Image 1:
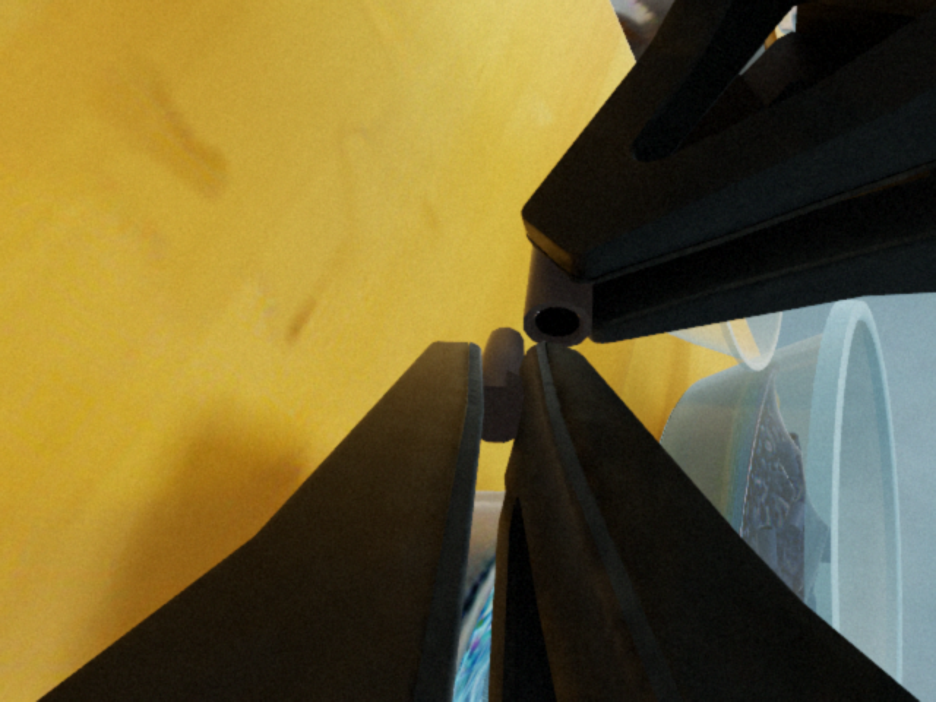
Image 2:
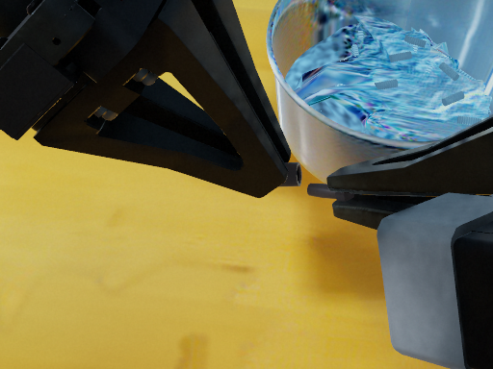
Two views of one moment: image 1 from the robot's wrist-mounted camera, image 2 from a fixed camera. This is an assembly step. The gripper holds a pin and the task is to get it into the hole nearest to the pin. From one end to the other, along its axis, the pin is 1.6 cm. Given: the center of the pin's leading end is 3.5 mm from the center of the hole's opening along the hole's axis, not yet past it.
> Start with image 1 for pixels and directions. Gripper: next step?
Swing the pin's tail end 23° further from the camera, pivoting on its leading end. Move the pin 5.9 mm to the right. Then guide it straight in.
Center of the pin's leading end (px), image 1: (505, 344)
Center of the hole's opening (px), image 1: (556, 325)
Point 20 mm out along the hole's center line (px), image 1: (545, 469)
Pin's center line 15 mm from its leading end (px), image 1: (496, 409)
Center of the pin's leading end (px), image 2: (310, 189)
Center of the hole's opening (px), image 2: (299, 174)
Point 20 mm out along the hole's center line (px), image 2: (355, 172)
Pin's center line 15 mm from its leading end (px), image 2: (346, 193)
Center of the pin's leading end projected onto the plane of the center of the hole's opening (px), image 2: (301, 189)
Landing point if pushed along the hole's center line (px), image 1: (508, 323)
